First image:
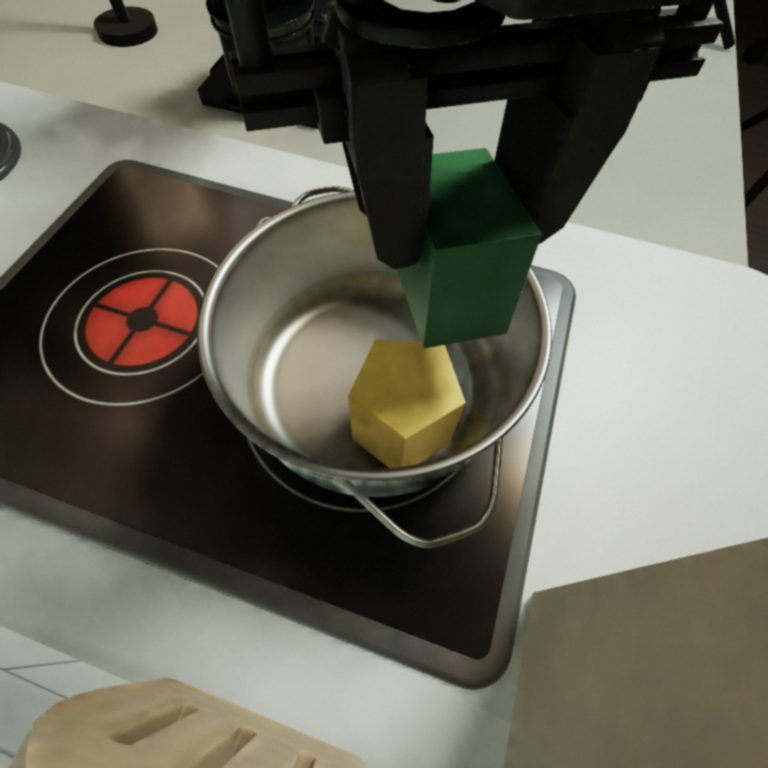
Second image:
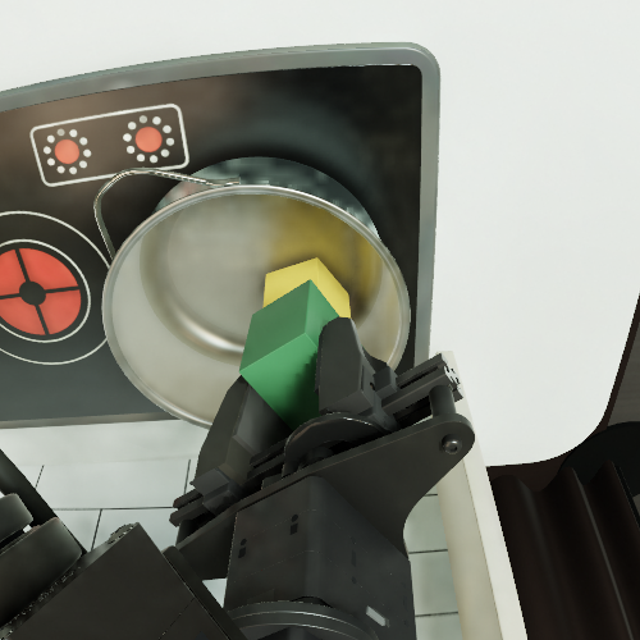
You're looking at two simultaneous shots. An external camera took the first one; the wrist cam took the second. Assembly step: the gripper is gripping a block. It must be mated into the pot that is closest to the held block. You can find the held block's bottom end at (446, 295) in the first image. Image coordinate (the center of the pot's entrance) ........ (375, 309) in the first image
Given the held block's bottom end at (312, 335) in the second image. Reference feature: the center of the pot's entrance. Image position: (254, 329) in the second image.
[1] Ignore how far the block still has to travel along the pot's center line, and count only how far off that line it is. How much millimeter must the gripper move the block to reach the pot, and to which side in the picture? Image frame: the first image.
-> 23 mm to the left
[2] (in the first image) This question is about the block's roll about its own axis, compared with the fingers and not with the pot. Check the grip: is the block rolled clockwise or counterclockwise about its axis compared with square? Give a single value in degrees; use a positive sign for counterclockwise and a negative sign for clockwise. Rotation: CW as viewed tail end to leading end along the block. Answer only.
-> -2
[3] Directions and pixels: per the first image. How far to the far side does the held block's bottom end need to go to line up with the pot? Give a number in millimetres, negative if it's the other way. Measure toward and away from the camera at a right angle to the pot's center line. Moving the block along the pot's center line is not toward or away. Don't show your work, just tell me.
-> +1
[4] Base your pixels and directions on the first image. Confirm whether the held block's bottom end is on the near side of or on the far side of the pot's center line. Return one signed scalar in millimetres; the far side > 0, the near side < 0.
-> -1
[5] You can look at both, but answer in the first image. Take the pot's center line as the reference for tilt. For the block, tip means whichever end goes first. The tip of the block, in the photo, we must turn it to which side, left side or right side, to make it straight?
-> left
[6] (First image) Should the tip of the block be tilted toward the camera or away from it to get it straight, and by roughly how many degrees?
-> Away from the camera, 6°
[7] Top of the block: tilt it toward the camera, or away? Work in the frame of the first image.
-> Toward
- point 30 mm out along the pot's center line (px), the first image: (376, 245)
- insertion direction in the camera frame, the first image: [-0.02, 0.47, 0.88]
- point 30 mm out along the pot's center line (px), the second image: (249, 380)
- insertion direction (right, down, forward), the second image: [-0.03, -0.68, 0.74]
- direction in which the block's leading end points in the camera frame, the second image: [0.03, -0.61, 0.79]
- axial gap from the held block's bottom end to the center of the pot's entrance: 12 mm
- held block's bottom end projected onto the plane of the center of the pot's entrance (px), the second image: (311, 316)
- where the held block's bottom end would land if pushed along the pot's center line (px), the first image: (441, 317)
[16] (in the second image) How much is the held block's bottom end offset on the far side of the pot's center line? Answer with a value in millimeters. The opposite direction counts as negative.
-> -7
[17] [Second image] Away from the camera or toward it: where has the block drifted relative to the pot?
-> Toward it
